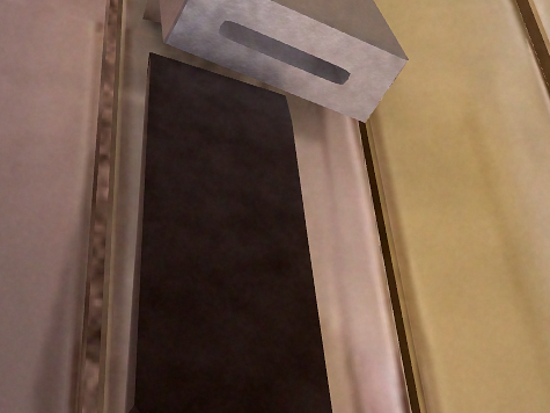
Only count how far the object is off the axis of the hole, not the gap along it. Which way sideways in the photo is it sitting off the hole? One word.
left

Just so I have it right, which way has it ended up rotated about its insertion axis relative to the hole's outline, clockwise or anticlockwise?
Anticlockwise

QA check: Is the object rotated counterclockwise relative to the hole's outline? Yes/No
Yes

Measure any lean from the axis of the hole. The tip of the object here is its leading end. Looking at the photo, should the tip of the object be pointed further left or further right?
It should be pointed further left.

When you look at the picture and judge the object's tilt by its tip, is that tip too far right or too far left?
The tip is too far right.
